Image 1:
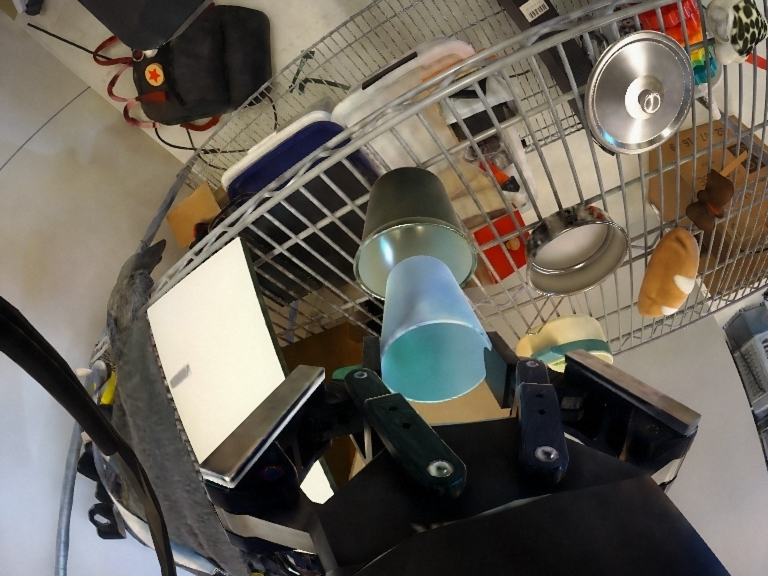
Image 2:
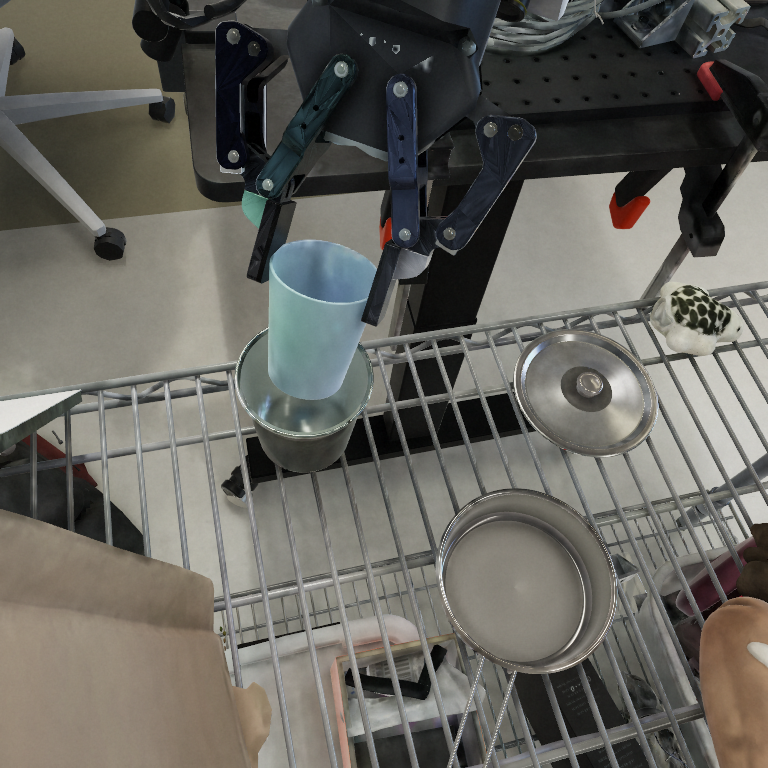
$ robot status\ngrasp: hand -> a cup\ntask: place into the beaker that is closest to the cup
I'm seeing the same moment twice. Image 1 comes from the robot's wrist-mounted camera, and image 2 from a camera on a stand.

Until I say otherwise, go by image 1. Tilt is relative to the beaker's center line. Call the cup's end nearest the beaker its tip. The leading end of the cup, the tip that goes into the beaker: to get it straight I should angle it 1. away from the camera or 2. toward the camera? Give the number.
2
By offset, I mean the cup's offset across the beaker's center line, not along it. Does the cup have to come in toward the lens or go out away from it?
in
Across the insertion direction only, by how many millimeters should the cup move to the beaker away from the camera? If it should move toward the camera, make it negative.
-4.6 mm
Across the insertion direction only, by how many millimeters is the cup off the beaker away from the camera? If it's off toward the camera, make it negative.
+4.6 mm
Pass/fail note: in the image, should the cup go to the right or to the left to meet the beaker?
To the left
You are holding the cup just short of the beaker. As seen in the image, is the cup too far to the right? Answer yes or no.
Yes
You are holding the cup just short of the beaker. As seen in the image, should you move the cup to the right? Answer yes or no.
No
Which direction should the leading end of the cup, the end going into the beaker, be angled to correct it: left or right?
right
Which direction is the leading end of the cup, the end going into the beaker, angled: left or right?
left
